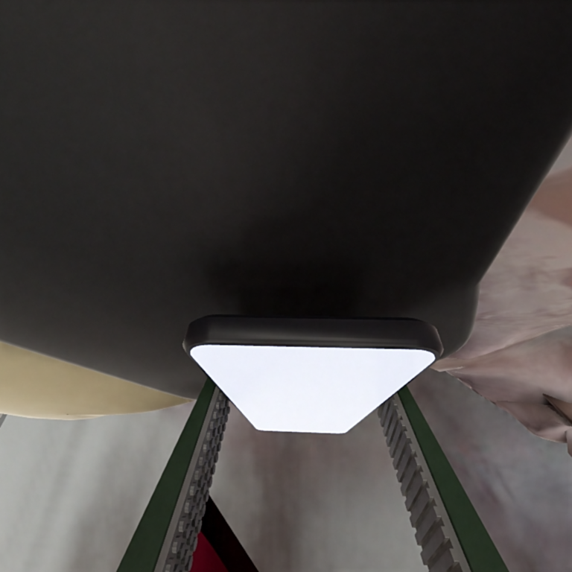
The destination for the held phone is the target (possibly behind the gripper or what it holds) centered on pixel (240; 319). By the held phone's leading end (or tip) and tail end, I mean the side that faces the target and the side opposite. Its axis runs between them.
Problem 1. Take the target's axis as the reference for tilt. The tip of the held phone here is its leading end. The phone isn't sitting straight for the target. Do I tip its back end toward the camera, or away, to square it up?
Toward
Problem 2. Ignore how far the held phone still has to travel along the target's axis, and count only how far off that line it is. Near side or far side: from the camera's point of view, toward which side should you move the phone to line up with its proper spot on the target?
Near side
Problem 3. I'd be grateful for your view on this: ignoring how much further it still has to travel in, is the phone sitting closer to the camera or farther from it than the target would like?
farther
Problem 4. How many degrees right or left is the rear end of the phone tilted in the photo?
3.3° left.
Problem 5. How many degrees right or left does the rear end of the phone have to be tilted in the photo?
3.3° right.
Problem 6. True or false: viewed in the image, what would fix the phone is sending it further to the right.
False
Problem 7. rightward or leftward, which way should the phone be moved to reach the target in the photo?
leftward
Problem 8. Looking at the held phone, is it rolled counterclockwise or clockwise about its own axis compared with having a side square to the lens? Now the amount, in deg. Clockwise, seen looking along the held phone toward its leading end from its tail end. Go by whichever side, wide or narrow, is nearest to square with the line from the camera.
clockwise, 1.4°
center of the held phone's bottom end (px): (303, 392)
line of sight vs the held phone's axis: 76.3°
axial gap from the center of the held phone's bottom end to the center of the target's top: 36.4 mm
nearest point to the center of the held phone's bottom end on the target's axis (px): (233, 385)
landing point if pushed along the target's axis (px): (299, 330)
